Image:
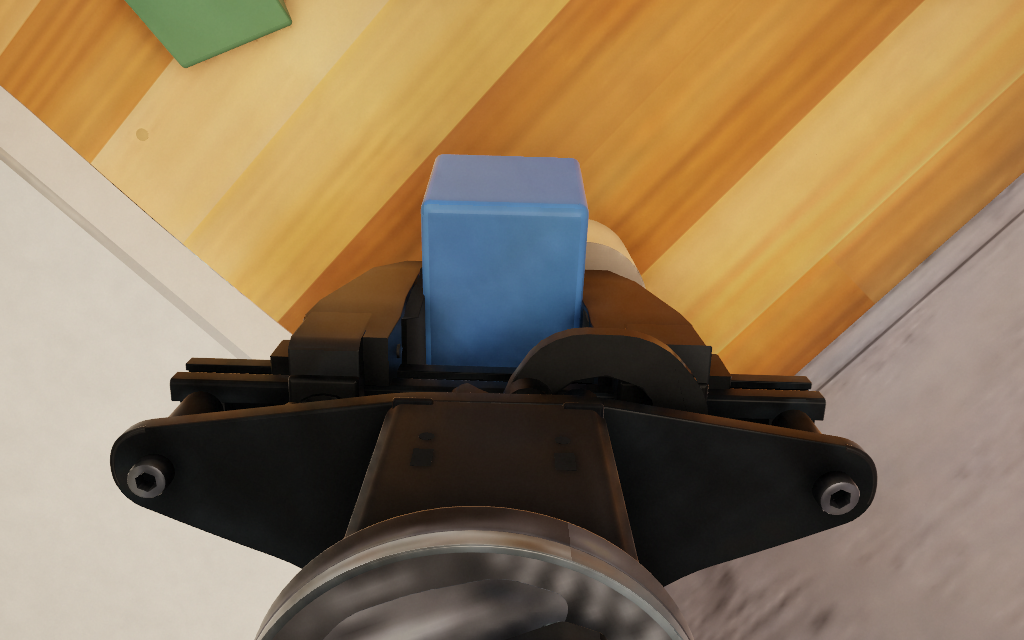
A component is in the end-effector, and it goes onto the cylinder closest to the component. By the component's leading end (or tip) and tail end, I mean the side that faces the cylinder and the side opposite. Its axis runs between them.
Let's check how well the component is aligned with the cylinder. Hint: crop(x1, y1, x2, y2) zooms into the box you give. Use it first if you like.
crop(180, 120, 630, 570)
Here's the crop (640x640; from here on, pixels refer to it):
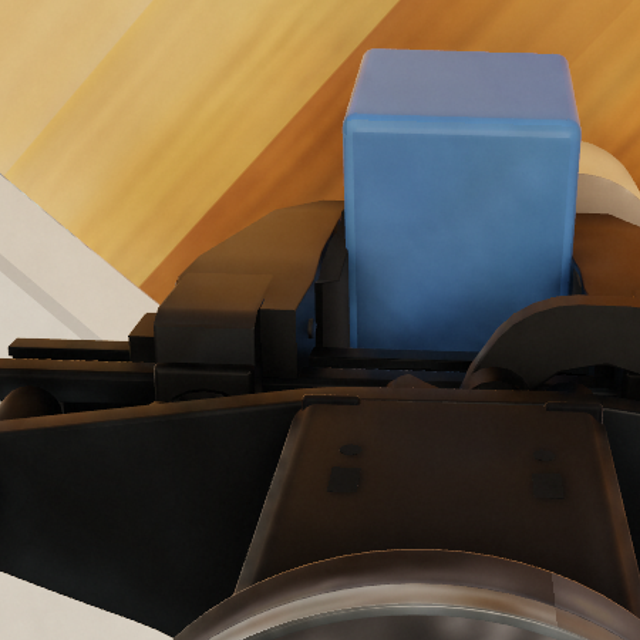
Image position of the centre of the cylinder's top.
[573, 262]
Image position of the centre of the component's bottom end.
[461, 244]
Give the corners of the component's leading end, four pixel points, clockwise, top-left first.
[363, 45], [568, 51], [545, 415], [368, 410]
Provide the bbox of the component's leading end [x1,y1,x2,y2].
[363, 45, 568, 415]
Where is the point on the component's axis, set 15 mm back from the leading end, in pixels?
[459, 289]
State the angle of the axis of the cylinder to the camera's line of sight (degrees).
16
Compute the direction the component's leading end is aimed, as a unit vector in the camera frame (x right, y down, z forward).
[0.01, -0.45, 0.89]
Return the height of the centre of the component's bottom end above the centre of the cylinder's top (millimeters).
6
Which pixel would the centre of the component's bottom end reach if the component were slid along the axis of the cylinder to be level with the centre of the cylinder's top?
[461, 234]
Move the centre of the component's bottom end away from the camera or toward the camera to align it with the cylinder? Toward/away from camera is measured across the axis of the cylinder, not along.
Away
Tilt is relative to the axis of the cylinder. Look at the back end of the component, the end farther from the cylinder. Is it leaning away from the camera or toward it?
Away
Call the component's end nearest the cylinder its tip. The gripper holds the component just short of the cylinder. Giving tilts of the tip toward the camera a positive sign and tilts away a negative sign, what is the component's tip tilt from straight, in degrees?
+10°
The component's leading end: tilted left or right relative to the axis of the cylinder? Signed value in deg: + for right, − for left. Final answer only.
1
